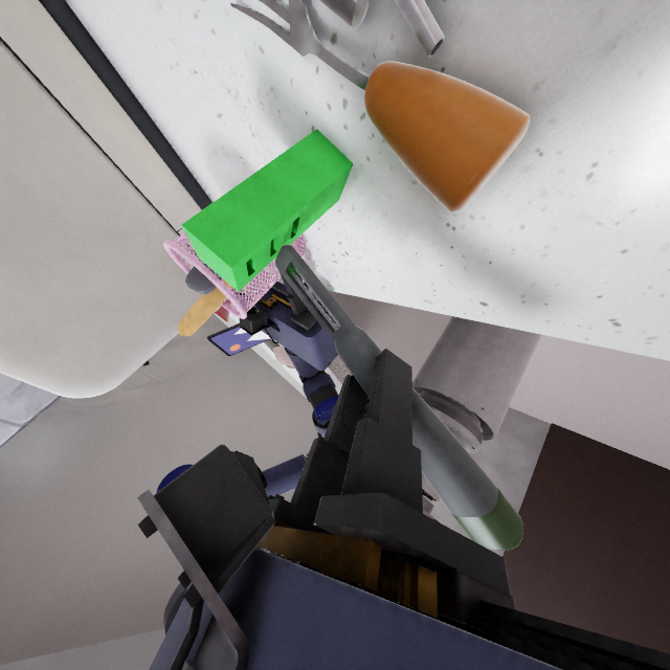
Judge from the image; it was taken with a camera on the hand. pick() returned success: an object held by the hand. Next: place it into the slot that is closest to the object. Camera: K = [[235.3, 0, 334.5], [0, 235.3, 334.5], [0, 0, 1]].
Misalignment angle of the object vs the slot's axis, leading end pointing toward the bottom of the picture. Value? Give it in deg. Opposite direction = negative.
-10
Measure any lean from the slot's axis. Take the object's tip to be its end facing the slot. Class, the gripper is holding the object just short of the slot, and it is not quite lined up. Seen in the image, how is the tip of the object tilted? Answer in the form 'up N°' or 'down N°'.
up 10°
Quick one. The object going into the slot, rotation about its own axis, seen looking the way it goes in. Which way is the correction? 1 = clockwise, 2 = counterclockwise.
2
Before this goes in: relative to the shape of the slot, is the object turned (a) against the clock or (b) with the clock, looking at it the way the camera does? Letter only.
b
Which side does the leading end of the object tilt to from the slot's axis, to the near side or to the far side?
Far side
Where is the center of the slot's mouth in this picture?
(274, 246)
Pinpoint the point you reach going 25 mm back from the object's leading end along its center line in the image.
(307, 287)
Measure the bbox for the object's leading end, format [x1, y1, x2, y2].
[273, 242, 289, 262]
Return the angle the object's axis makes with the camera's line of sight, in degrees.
61 degrees
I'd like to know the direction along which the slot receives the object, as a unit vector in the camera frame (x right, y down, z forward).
[-0.75, -0.65, -0.08]
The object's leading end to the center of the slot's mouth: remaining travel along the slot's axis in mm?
4.9 mm
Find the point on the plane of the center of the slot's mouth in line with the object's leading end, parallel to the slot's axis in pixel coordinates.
(274, 246)
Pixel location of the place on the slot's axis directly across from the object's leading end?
(280, 252)
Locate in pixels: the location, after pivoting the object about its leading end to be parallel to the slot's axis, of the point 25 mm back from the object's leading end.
(315, 283)
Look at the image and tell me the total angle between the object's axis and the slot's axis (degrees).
16 degrees
